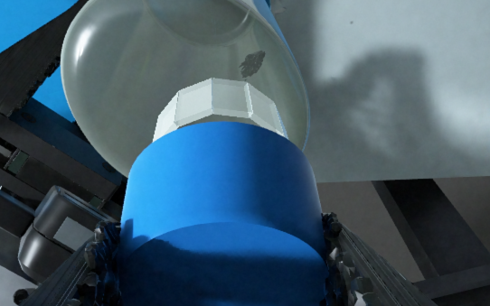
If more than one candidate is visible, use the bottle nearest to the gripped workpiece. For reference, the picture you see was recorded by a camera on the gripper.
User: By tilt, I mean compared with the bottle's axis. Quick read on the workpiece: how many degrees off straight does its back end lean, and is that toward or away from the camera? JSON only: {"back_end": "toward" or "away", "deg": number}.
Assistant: {"back_end": "away", "deg": 16.6}
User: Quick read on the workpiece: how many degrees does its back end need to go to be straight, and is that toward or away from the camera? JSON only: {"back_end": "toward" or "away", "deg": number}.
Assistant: {"back_end": "toward", "deg": 16.6}
